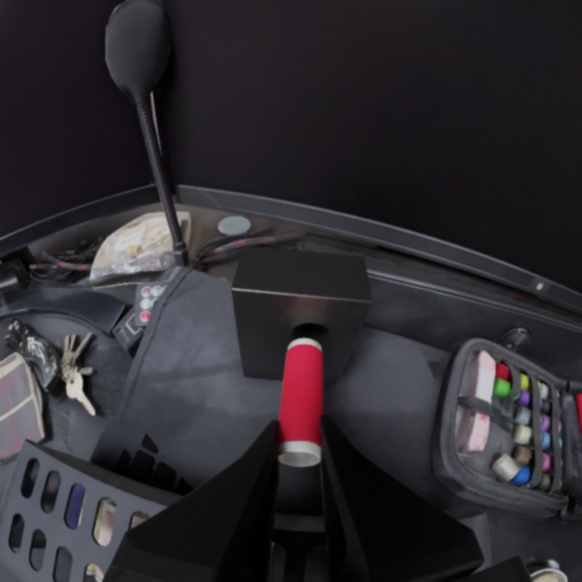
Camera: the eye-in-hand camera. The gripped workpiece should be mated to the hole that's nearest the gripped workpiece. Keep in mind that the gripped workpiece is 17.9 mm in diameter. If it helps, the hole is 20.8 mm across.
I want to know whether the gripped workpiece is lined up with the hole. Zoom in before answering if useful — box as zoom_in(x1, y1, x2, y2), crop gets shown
zoom_in(200, 270, 430, 500)
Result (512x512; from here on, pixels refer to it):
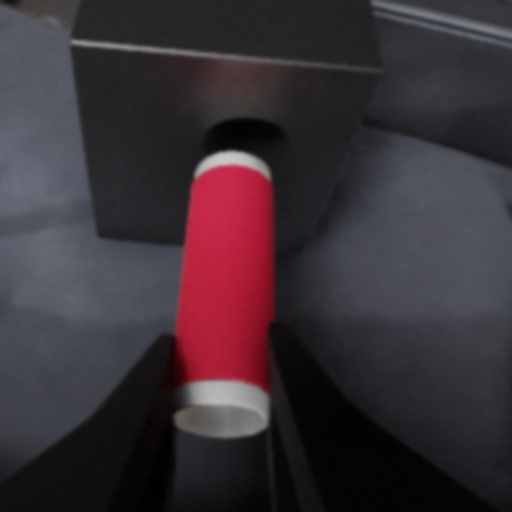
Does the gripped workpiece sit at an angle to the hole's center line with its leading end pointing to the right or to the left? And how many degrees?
0°
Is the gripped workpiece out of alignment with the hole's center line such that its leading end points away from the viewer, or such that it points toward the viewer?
away
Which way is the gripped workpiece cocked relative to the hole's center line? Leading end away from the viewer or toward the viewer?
away
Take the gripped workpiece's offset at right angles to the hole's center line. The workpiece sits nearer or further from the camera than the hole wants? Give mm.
Nearer, 2 mm.
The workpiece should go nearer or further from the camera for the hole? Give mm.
Further, 2 mm.
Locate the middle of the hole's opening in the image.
(246, 145)
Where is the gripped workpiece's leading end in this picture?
(233, 177)
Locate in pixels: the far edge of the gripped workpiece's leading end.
(232, 202)
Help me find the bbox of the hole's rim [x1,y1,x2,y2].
[201, 117, 290, 169]
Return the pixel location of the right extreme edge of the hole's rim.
(290, 146)
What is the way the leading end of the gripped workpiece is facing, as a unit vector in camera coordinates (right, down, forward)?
[0.07, -0.57, 0.82]
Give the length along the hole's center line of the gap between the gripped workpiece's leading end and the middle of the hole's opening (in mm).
10 mm
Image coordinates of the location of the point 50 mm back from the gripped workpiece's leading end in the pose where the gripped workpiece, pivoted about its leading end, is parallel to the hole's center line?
(221, 400)
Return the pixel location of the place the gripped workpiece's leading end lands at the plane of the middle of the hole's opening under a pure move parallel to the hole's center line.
(234, 140)
